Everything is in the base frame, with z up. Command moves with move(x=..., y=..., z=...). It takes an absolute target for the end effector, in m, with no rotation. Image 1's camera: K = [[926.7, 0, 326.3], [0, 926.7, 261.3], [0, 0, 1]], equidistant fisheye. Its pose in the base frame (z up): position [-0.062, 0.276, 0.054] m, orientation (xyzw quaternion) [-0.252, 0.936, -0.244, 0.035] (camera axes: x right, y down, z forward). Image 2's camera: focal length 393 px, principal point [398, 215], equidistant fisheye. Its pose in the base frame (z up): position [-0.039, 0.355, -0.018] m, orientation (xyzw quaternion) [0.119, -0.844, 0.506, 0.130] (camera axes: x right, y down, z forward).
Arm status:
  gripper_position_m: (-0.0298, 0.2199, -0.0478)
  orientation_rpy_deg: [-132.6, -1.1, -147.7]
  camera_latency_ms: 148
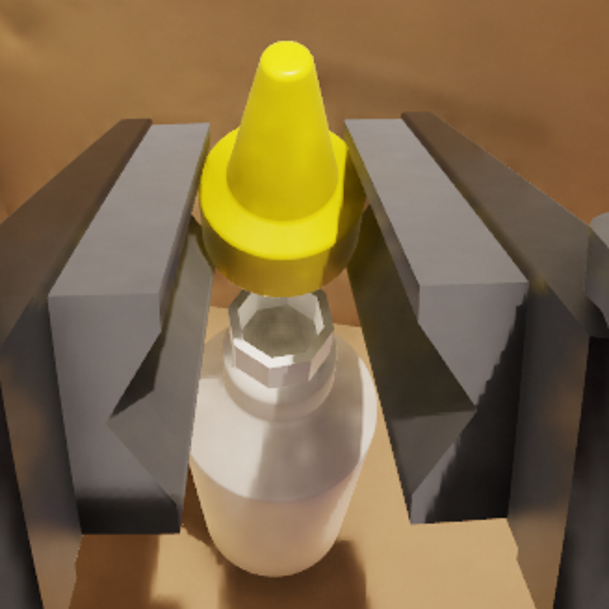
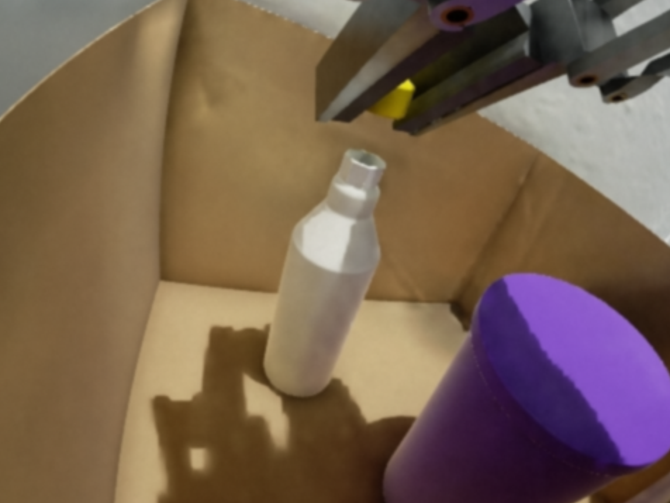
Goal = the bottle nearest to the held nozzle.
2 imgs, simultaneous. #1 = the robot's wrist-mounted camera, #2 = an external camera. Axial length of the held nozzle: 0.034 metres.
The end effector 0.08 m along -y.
move(x=-0.0298, y=0.1399, z=-0.0478)
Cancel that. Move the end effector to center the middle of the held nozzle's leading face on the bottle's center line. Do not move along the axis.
move(x=-0.0323, y=0.2235, z=-0.0478)
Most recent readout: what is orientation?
[-132.6, -1.1, -147.7]
